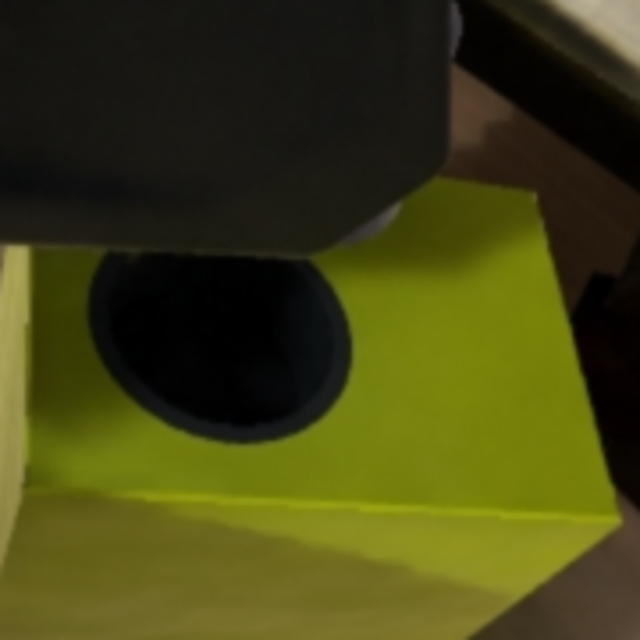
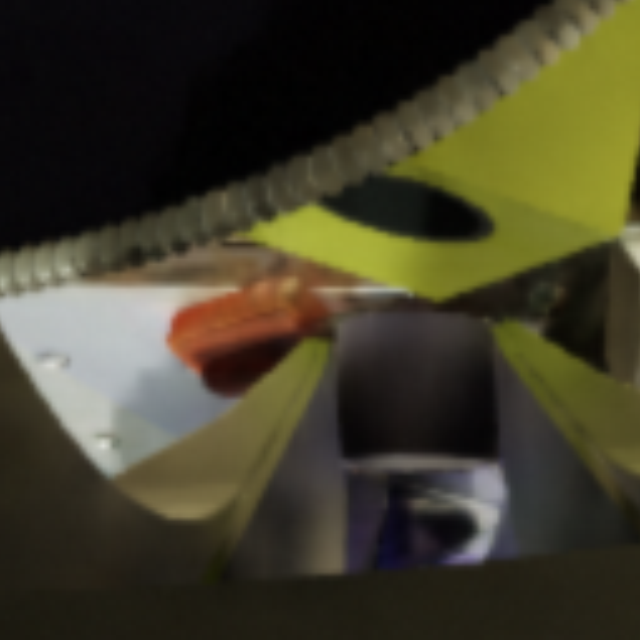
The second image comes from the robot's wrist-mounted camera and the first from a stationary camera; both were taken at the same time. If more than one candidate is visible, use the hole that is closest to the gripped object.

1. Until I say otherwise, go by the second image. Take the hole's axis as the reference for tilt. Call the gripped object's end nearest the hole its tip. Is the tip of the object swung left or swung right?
It's swung left.
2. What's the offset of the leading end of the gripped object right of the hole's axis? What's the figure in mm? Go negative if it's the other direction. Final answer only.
+5.3
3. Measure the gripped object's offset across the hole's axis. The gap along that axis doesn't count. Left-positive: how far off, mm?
-5.3 mm
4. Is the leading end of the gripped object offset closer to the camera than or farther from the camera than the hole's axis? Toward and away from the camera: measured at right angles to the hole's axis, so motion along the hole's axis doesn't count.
farther
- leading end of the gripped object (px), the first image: [284, 169]
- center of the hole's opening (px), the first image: [224, 322]
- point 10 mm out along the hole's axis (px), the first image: [261, 246]
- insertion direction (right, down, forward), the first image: [-0.31, 0.50, 0.81]
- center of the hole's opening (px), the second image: [397, 207]
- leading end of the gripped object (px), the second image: [418, 328]
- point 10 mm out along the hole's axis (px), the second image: [376, 294]
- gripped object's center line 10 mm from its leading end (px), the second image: [417, 419]
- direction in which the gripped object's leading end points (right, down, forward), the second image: [0.02, -0.94, 0.33]
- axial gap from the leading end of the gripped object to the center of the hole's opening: 11.7 mm
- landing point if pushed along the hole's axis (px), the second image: [441, 228]
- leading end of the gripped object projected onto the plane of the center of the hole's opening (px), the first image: [240, 262]
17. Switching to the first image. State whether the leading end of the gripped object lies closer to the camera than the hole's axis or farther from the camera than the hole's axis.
farther
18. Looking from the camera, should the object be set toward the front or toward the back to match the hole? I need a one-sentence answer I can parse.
It should be set toward the front.
